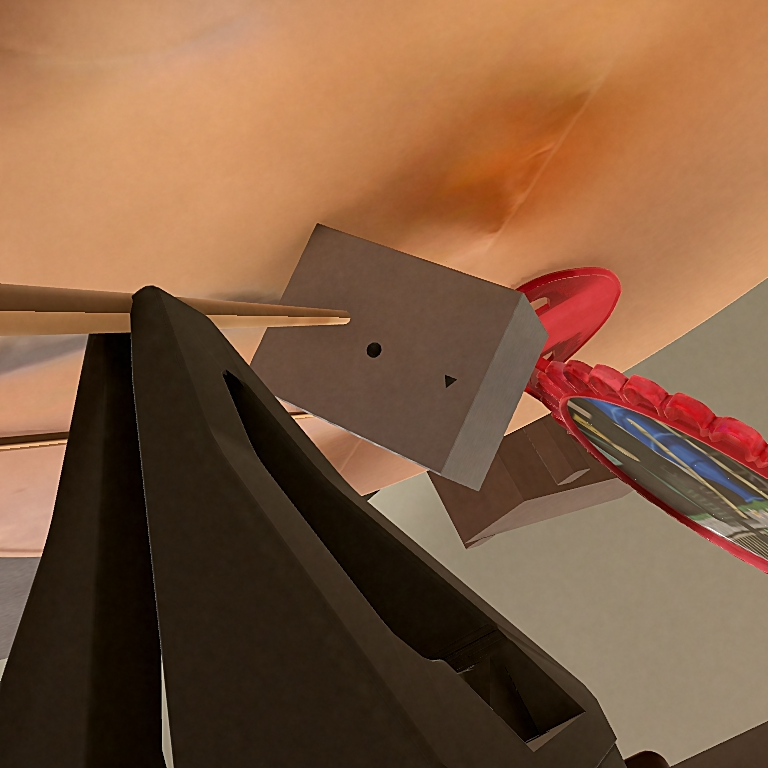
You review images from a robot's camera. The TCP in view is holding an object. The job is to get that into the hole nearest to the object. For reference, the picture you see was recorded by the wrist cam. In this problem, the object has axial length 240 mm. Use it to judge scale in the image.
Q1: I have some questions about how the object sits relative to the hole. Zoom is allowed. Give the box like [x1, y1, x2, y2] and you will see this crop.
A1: [260, 220, 410, 370]
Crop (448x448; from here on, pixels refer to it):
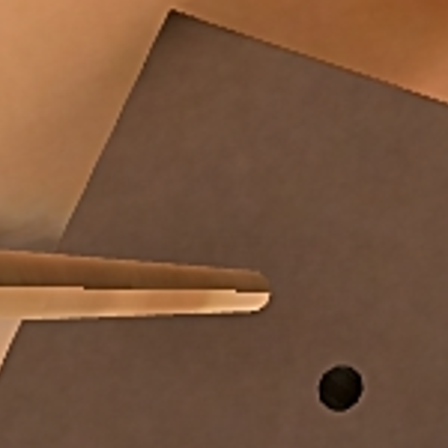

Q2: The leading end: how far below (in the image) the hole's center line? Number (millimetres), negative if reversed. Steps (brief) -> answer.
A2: Leading end at x=250, y=290, hole at x=340, y=388
Gap along the axis ≈ 24.9 mm
Pushed straight in, it lands at x=346, y=362
Its miss has a component of 25.5 px toward the top of the picture
Scale that way ≈ 9.03 px/mm
Offset = 25.5 / 9.03 = 2.8 mm
=> -2.8

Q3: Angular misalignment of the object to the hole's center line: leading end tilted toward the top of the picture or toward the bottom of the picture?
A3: up

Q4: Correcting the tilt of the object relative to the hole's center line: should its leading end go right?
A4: yes
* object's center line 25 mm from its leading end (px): x=183, y=289
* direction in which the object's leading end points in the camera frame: [0.18, -0.08, 0.98]
